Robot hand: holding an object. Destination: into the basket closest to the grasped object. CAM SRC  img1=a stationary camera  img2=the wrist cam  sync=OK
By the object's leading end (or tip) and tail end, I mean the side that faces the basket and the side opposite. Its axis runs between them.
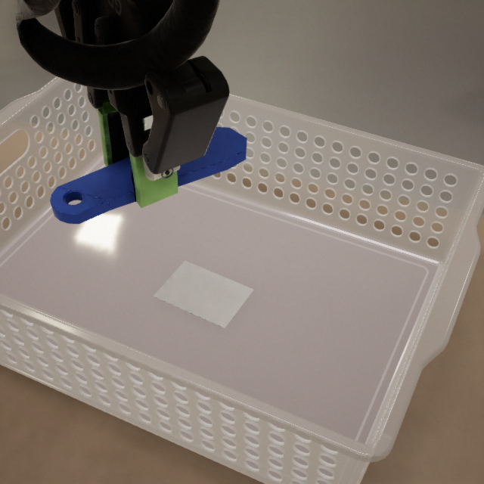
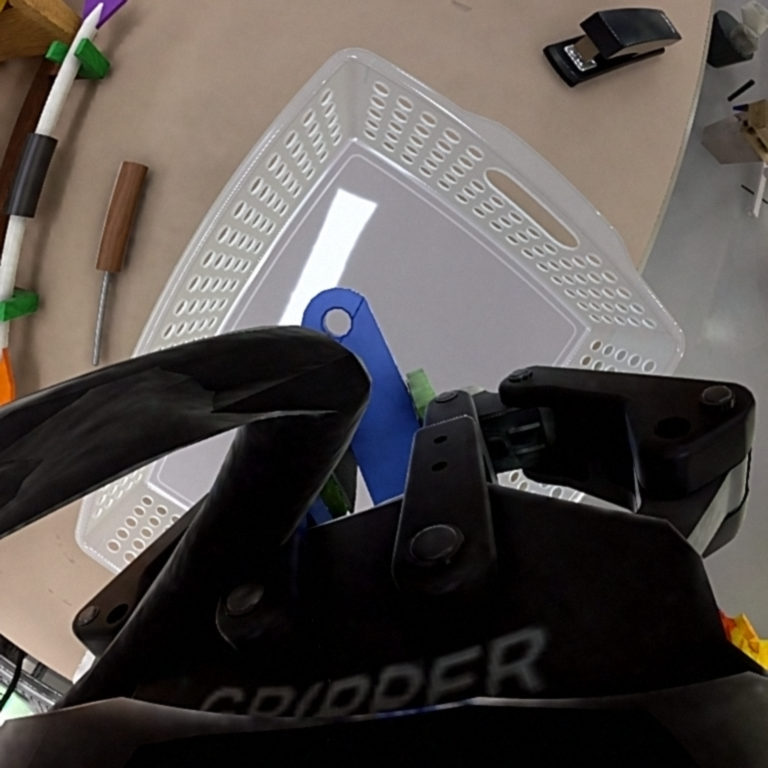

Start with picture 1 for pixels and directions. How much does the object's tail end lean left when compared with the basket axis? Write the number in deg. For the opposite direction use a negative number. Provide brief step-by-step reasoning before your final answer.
Leading end at x=154, y=179
10 mm back along its center line: x=152, y=165
If it were straight, that would be at x=152, y=164
The difference has a component of 0.3 px left
At about 1.89 px/mm, that's 0.3 / 1.89 = 0.2 mm
Its tail end leans asin(0.2 / 10) = 1° that way, so its leading end points right
Final answer: 1

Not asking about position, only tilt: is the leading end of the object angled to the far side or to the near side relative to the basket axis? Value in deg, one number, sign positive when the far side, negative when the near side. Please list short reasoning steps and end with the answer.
If it were straight, the object would be seen about 52° from end-on
It's seen about 47° from end-on
Its tail end leans 52 - 47 = 5° to the near side, so its leading end points to the far side
Final answer: 5

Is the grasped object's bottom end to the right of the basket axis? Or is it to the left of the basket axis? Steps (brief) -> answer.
Leading end at x=154, y=179, basket at x=193, y=201
Gap along the axis ≈ 10.5 mm
Pushed straight in, it lands at x=155, y=194
Its miss has a component of 37.5 px left
Scale that way ≈ 1.83 px/mm
Offset = 37.5 / 1.83 = 20.5 mm
Final answer: Left

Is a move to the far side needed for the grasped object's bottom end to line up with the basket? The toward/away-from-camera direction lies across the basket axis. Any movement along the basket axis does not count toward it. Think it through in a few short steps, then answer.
Picture 1: leading end at x=154, y=179, basket at x=193, y=201
Picture 2: leading end at x=382, y=433, basket at x=359, y=468
Let g be the gap along the axis, d the offset away from picture 1's camera, and s the offset to the right in picture 1
s ≈ -20.5 mm
In picture 1 it looks 12.6 mm out along the axis: 0.77 g + 0.64 d + 0.02 s = 12.6
In picture 2 it looks 9.4 mm across the axis (right is positive): 1.0 d - 0.08 s = 9.4
Solving: g = 10.4 mm, d = 7.8 mm
Final answer: No
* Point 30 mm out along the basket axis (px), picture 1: x=191, y=157
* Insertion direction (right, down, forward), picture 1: [-0.02, 0.73, 0.68]
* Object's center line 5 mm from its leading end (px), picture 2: x=382, y=438
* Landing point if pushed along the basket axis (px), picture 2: x=380, y=423
